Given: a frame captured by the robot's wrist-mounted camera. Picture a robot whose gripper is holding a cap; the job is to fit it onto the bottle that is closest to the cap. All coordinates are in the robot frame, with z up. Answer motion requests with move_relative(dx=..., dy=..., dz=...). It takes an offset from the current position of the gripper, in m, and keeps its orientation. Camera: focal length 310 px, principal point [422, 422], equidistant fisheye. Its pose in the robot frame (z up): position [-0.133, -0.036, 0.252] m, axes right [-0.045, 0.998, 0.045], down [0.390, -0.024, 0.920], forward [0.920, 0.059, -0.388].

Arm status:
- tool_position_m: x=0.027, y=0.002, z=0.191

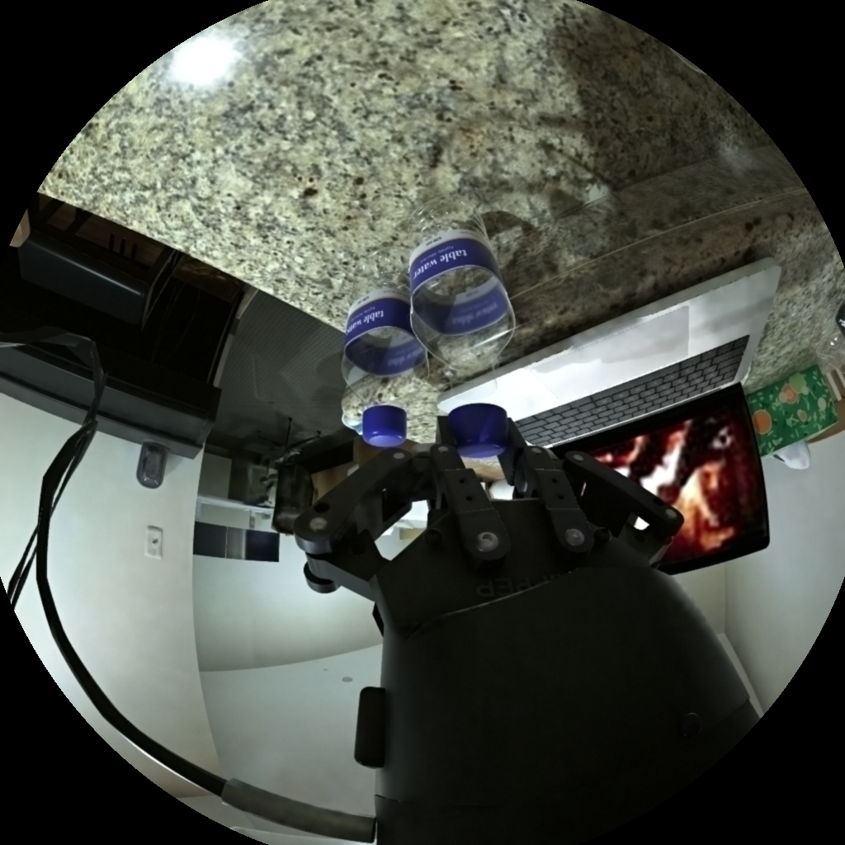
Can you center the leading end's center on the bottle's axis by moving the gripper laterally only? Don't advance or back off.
move_relative(dx=-0.002, dy=-0.001, dz=0.000)
